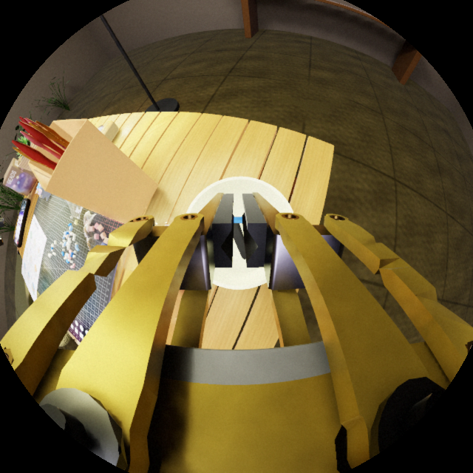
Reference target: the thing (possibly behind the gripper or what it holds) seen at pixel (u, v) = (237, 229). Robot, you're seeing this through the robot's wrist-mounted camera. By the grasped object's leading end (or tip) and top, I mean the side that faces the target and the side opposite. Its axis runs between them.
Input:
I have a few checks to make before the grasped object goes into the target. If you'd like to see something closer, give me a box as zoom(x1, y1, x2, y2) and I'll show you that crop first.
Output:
zoom(160, 120, 370, 330)
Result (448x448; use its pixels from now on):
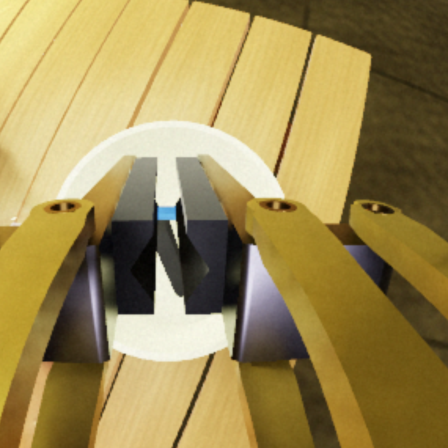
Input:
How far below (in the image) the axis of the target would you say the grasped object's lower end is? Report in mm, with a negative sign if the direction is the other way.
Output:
-5
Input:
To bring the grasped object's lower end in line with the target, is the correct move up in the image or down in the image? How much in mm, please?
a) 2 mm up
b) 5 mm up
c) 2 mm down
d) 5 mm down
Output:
d
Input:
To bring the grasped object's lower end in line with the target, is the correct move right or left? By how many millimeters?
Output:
Left, 1 mm
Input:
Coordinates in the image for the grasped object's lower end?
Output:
(166, 214)
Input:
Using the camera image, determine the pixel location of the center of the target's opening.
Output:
(166, 233)
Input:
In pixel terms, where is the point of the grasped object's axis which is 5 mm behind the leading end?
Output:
(166, 210)
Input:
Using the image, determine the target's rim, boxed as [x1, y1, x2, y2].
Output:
[54, 127, 284, 353]
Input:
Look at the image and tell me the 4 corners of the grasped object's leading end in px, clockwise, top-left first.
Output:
(155, 209), (177, 209), (177, 220), (155, 219)
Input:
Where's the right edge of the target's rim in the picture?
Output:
(284, 230)
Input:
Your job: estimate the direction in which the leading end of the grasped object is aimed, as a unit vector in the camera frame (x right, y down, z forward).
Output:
[0.01, 0.18, 0.98]
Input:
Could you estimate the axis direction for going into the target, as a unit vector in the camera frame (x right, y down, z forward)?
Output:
[0.10, 0.17, 0.98]
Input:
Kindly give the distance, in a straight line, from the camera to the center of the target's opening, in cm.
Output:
14.4 cm
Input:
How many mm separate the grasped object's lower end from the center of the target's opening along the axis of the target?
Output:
Hard to tell when looking along the axis: about 0 to 16 mm. A look from the side would settle it.
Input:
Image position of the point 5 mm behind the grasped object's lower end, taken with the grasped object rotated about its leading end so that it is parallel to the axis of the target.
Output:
(165, 210)
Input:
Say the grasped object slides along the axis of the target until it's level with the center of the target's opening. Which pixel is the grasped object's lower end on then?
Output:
(168, 219)
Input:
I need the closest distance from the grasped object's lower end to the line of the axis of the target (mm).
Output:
5 mm
